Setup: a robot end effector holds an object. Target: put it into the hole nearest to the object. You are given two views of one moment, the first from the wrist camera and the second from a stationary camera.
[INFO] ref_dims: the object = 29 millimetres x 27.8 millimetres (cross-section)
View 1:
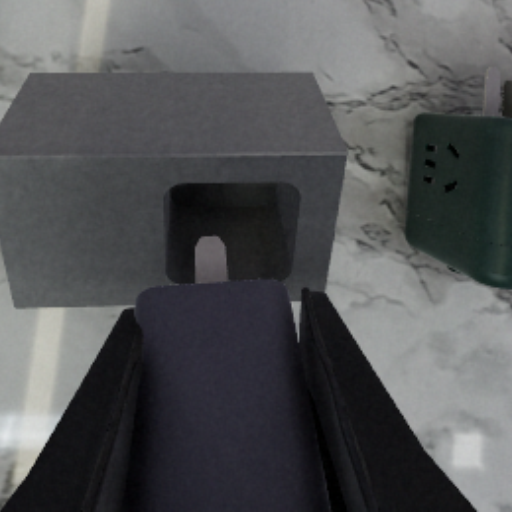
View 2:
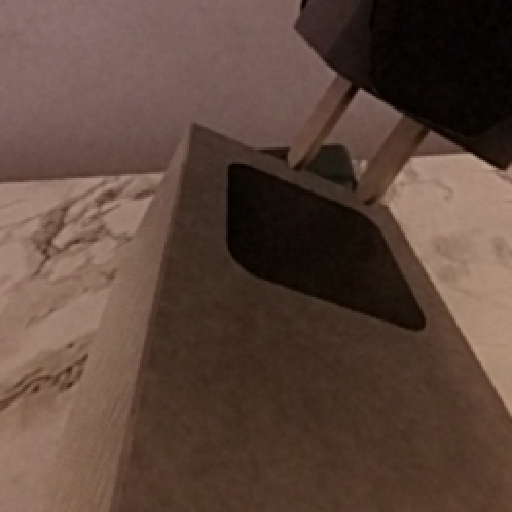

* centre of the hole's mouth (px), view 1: (230, 236)
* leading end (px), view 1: (210, 257)
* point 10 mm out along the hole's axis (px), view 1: (233, 270)
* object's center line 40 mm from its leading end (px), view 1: (222, 488)
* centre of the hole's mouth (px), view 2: (318, 235)
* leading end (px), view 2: (328, 182)
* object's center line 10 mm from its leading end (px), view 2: (365, 127)
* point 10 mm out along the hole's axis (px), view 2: (348, 188)
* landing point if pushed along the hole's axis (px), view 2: (291, 243)
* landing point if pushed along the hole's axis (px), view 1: (209, 218)

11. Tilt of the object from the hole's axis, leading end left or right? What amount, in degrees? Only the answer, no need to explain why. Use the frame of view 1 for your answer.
left, 0.4°

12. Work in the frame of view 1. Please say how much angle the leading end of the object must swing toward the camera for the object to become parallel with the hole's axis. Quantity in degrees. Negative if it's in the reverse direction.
-3.7

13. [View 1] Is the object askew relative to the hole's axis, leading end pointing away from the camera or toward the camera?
toward

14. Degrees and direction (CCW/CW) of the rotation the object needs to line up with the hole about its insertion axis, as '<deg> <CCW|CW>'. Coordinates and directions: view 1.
2.9 CW

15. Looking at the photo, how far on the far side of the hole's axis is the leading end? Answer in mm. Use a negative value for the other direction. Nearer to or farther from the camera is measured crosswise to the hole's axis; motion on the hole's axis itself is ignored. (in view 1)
-6.4

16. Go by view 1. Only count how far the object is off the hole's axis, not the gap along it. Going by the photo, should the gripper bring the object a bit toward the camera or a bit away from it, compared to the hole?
A bit away from the camera, 6.4 mm.
